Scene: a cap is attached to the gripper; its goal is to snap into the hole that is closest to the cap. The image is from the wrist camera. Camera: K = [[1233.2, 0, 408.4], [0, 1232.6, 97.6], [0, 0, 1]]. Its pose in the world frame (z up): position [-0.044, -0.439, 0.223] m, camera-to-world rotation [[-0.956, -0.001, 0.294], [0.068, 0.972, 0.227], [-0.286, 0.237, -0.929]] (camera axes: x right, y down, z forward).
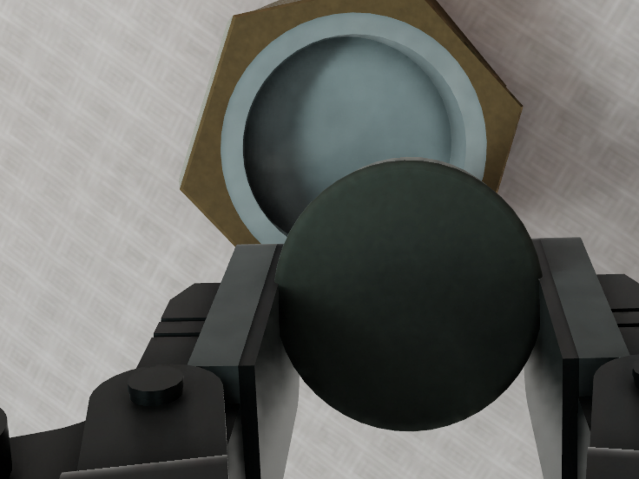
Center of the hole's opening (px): (356,146)
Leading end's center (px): (410,273)
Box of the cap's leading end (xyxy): [294, 157, 526, 390]
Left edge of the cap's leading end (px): (293,274)
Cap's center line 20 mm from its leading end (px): (408,293)
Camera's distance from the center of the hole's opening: 19.4 cm
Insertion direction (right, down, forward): [-0.19, -0.01, 0.98]
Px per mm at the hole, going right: 6.3
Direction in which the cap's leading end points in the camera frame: [0.01, 0.03, 1.00]
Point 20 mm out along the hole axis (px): (377,154)
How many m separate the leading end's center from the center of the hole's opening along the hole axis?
Unclear from nearly end-on: roughly 0.0280 to 0.0480 m. A side view would settle it.
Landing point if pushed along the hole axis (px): (370,241)
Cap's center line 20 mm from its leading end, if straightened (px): (443,300)
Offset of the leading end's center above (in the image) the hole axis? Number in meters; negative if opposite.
-0.0149
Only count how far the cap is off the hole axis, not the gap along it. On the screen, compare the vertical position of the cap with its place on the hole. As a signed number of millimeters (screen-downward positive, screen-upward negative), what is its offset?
+14.9 mm
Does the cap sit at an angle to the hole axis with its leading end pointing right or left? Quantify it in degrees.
Right, 11.3°
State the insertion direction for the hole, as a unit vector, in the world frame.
[0.47, 0.20, -0.86]
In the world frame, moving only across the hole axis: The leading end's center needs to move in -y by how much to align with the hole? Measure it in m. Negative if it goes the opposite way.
0.0148
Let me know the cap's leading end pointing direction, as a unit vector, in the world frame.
[0.28, 0.26, -0.92]
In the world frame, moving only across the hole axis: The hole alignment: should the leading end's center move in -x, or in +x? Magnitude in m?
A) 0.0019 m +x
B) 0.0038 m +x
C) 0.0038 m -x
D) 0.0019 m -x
A
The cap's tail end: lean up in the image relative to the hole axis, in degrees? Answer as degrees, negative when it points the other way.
2.4
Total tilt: 11.6°
